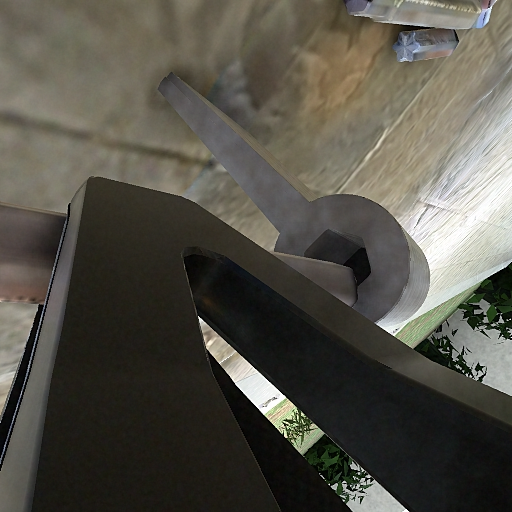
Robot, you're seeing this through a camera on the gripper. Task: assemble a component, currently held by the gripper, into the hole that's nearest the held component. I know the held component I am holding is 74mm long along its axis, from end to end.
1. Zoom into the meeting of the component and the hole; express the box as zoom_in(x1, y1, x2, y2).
zoom_in(220, 190, 430, 400)
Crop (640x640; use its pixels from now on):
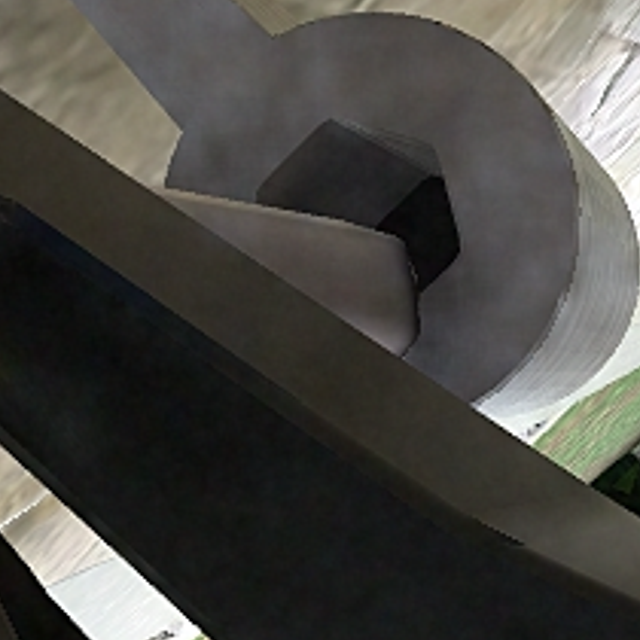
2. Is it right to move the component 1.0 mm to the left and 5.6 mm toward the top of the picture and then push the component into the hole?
No. Swing the component's back end 23° to the right and 3° toward the bottom of the picture, pivoting on its leading end. Then make that move, and guide it straight in.
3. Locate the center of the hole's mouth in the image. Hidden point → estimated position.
(355, 221)
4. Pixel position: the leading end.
(356, 308)
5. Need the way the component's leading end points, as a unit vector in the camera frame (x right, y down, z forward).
[0.73, 0.12, 0.67]
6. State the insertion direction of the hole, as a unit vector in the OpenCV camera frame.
[0.41, 0.10, 0.91]
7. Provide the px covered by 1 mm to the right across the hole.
15.5
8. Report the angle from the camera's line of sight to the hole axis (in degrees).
16°
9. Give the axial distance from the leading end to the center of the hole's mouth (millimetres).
3.8 mm
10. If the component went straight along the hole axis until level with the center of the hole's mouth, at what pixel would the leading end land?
(372, 310)
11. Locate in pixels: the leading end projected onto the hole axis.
(338, 215)
